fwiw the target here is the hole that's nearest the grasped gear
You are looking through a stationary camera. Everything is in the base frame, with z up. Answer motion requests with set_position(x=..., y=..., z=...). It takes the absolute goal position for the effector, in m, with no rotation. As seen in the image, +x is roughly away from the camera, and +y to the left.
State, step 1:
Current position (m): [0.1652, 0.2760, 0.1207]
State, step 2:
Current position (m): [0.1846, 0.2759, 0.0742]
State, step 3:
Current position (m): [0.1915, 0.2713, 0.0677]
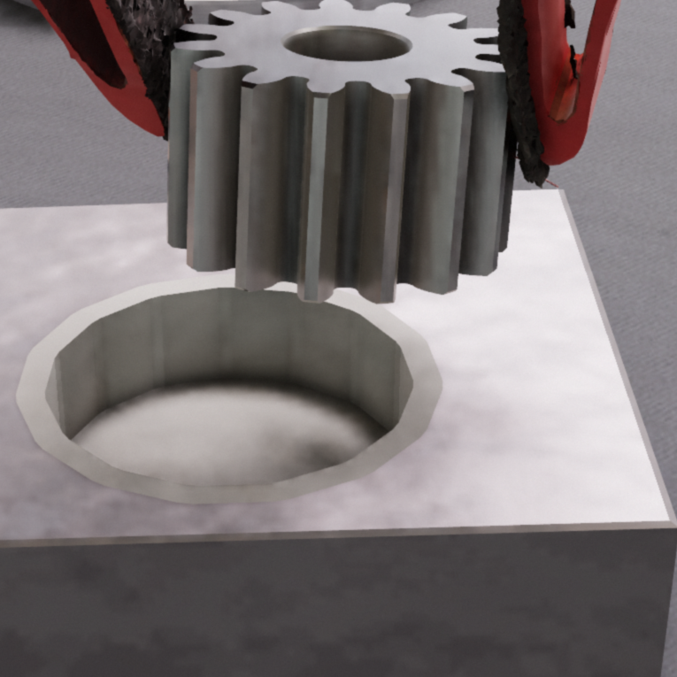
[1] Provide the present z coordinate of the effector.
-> 0.0677 m
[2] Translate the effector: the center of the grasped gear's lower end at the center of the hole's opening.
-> set_position(x=0.1919, y=0.2852, z=0.0472)
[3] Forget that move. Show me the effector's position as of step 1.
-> [0.1652, 0.2760, 0.1207]
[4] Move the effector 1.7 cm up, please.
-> set_position(x=0.1915, y=0.2713, z=0.0847)
